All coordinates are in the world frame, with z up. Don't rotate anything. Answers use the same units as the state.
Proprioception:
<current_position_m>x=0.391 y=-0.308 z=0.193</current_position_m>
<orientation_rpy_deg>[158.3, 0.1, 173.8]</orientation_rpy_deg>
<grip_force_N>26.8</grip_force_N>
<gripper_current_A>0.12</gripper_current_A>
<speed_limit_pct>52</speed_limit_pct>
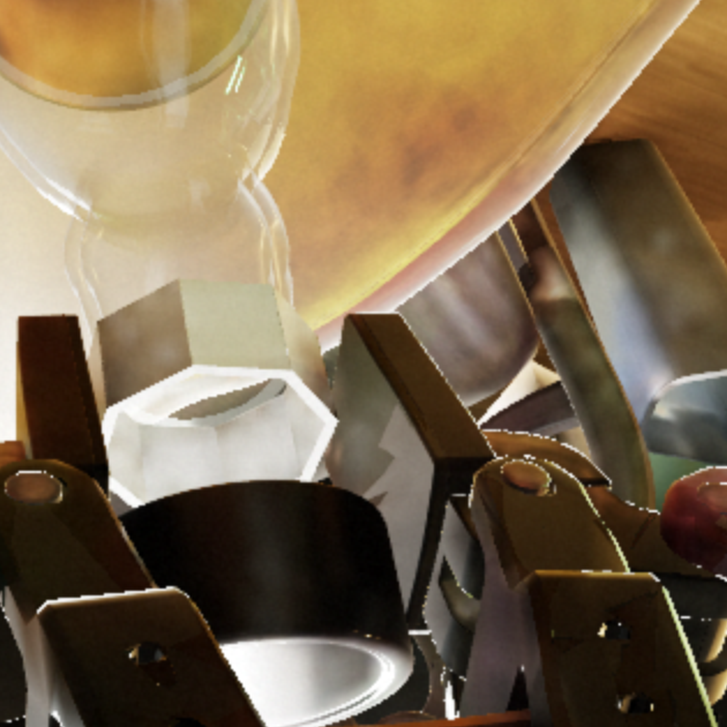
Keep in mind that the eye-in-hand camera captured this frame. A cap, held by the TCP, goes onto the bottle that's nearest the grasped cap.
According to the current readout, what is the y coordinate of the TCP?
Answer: -0.308 m

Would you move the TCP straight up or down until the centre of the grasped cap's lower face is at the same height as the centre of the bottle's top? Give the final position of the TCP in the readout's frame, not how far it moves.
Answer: x=0.391 y=-0.308 z=0.176

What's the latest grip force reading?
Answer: 26.8 N
